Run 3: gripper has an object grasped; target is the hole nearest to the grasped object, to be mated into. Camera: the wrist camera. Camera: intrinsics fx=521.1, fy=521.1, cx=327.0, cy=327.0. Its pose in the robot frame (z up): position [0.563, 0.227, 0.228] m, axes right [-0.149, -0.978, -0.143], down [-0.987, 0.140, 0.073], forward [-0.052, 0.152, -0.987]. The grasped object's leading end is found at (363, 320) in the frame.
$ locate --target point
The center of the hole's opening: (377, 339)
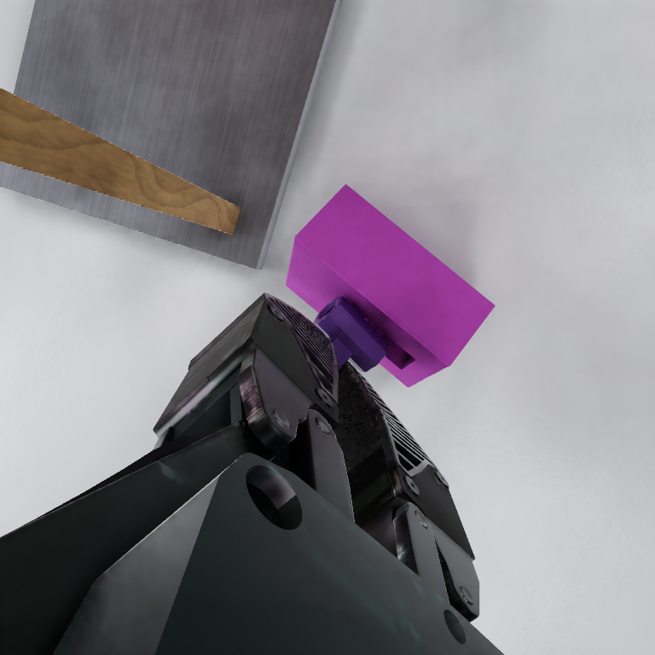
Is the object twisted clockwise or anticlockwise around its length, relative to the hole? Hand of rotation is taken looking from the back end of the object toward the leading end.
Clockwise

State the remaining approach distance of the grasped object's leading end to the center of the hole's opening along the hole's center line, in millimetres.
0.8 mm

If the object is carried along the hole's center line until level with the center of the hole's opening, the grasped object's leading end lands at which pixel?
(365, 319)

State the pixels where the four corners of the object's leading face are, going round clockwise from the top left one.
(336, 296), (344, 295), (391, 345), (381, 344)

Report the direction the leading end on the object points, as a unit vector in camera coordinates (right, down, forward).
[0.66, -0.72, 0.20]

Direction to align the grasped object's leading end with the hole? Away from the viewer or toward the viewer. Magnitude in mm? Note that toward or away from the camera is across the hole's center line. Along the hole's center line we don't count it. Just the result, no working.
Away, 7.8 mm

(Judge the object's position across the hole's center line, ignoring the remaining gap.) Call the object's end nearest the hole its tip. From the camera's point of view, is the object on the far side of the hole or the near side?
The near side

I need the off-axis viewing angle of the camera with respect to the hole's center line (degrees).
70°

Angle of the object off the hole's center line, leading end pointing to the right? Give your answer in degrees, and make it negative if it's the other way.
2

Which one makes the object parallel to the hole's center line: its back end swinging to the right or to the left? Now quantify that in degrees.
Right, 2°

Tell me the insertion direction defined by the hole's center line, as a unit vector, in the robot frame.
[0.60, -0.67, -0.44]

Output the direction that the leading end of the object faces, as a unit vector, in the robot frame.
[0.60, -0.72, -0.35]

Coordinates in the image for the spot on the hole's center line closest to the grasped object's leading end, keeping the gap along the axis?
(375, 340)

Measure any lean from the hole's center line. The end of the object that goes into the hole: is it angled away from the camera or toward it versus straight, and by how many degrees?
Toward the camera, 5°

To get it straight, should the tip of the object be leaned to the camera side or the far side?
Lean it 5° to the far side.

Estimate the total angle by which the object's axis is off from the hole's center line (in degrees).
6°
